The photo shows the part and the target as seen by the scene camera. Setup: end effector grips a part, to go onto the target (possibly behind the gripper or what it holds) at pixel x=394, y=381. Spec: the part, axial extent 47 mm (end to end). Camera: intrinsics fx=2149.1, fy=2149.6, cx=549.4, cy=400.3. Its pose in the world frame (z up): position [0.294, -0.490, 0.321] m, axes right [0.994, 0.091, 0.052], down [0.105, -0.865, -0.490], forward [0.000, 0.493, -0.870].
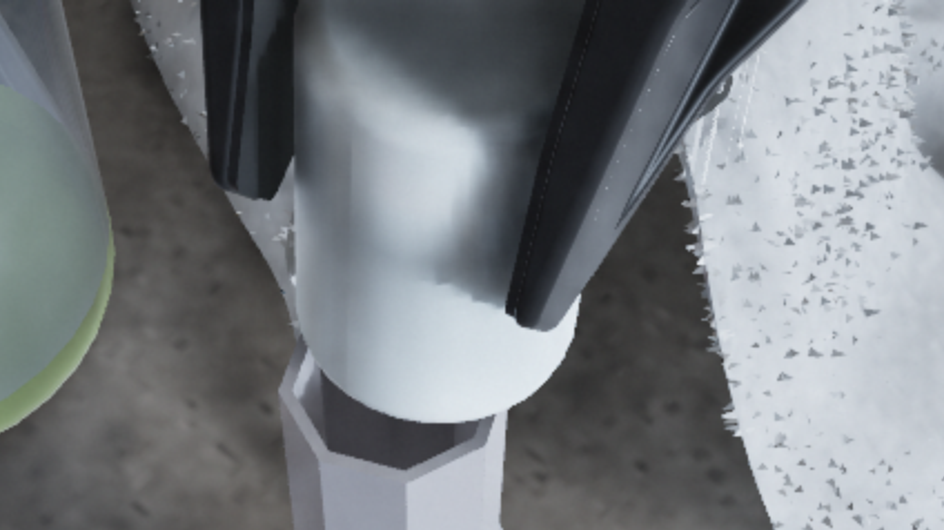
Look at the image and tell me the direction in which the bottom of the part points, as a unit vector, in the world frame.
[-0.03, -0.08, -1.00]

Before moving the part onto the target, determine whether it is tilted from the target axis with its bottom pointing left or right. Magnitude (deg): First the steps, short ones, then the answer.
Bottom at [435, 315]
30 mm back along its center line: [450, 133]
If it were straight, that would be at [437, 150]
The difference has a component of 13.5 px right
At about 10.45 px/mm, that's 13.5 / 10.45 = 1.3 mm
Its rear end leans asin(1.3 / 30) = 2° that way, so its bottom points left
So: 2° left

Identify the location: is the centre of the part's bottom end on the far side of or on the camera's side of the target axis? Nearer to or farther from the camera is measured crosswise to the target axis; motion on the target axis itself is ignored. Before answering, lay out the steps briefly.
Bottom at [435, 315], target at [394, 381]
Gap along the axis ≈ 2.5 mm
Pushed straight on, it lands at [435, 327]
Its miss has a component of 53.3 px away from the camera
Scale that way ≈ 7.99 px/mm
Offset = 53.3 / 7.99 = 6.7 mm
So: far side

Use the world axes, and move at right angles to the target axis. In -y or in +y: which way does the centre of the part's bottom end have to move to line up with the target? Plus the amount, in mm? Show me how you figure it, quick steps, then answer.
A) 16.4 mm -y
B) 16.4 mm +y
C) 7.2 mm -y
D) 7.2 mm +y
Move right ≈ -4.5 mm, along [0.99, 0.13, 0.00]
Move away from the camera ≈ -6.7 mm, along [-0.13, 0.99, 0.00]
y: -4.5 × 0.13 + -6.7 × 0.99 = -7.2 mm
So: C

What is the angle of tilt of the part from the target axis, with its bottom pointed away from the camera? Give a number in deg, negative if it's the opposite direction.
-4

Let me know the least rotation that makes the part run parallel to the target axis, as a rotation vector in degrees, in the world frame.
[4, -2, 0]
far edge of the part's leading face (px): [434, 208]
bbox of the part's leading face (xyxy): [299, 209, 571, 429]
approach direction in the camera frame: [-0.05, 0.49, 0.87]
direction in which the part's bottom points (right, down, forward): [-0.09, 0.55, 0.83]
